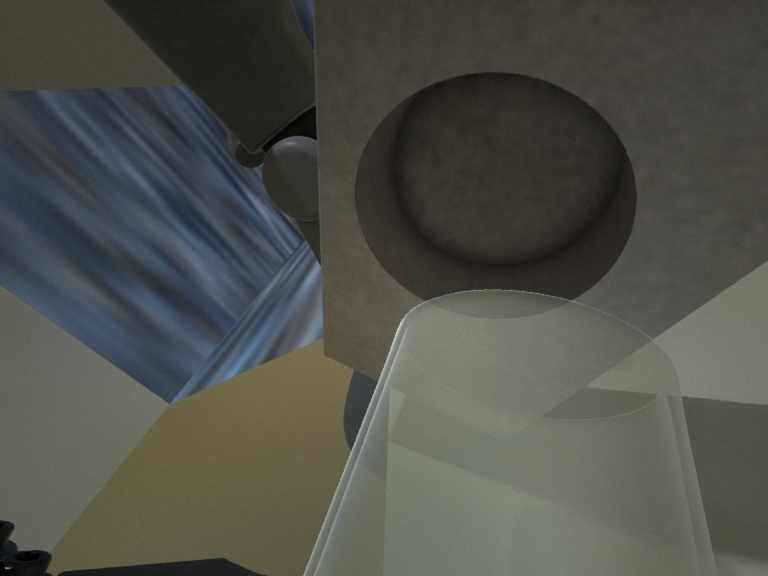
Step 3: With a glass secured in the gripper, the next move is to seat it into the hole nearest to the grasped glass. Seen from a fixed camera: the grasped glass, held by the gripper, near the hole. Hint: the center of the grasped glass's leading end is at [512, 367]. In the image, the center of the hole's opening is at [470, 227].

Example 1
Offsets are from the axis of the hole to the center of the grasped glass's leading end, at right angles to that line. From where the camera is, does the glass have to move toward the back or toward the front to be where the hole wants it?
front
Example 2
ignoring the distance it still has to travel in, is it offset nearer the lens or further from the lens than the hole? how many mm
further from the lens, 27 mm
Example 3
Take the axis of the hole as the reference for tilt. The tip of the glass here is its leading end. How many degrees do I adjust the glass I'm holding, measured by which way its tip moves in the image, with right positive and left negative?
2.7°
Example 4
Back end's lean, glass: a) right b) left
a
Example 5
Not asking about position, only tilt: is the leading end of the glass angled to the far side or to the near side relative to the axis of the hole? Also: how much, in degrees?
7.2° to the near side
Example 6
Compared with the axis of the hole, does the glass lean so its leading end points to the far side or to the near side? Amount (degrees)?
7.2° to the near side
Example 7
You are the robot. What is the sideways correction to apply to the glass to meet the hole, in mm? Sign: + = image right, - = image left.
-19 mm
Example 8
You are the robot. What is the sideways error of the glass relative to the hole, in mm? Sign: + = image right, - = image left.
+19 mm
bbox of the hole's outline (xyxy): [354, 73, 636, 318]
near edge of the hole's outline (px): [494, 71]
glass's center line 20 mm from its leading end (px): [502, 447]
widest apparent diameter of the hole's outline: 282 px
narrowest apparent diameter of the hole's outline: 245 px
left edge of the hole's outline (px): [355, 207]
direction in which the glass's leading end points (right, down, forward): [0.34, -0.75, 0.57]
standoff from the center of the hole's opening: 18 mm
